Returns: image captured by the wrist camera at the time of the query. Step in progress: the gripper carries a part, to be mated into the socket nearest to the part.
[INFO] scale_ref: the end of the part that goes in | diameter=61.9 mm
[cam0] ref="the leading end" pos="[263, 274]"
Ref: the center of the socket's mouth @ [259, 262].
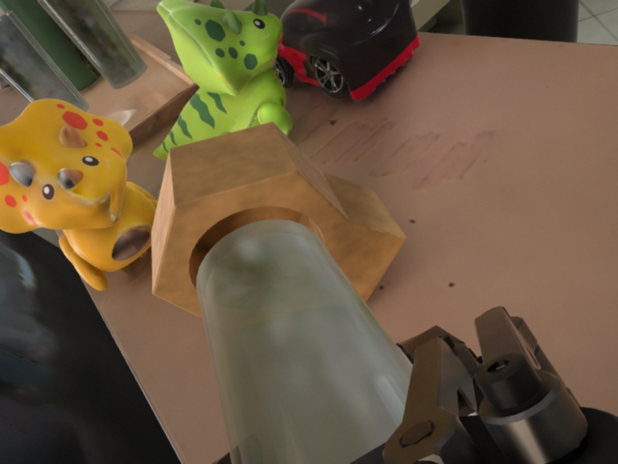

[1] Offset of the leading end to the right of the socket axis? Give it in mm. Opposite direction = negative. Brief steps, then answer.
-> Leading end at [263, 274], socket at [259, 262]
Gap along the axis ≈ 7.8 mm
Pushed straight in, it lands at [260, 263]
Its miss has a component of 0.1 px right
Scale that way ≈ 2.17 px/mm
Offset = 0.1 / 2.17 = 0.0 mm
Final answer: 0.0

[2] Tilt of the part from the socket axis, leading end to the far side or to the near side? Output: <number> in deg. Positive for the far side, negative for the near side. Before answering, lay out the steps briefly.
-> Leading end at [263, 274]
50 mm back along its center line: [302, 362]
If it were straight, that would be at [291, 369]
The difference has a component of 3.0 px to the near side
At about 1.47 px/mm, that's 3.0 / 1.47 = 2.0 mm
Its rear end leans asin(2.0 / 50) = 2° that way, so its leading end points to the far side
Final answer: 2

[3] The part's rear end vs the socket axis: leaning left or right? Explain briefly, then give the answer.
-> Leading end at [263, 274]
50 mm back along its center line: [302, 362]
If it were straight, that would be at [291, 369]
The difference has a component of 12.7 px right
At about 2.75 px/mm, that's 12.7 / 2.75 = 4.6 mm
Its rear end leans asin(4.6 / 50) = 5° that way, so its leading end points left
Final answer: right

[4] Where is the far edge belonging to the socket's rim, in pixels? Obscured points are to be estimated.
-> [272, 304]

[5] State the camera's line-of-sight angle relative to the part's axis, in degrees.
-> 44

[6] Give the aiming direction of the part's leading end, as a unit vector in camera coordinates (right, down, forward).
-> [-0.36, -0.56, 0.74]

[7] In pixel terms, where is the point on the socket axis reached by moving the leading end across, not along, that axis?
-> [263, 274]
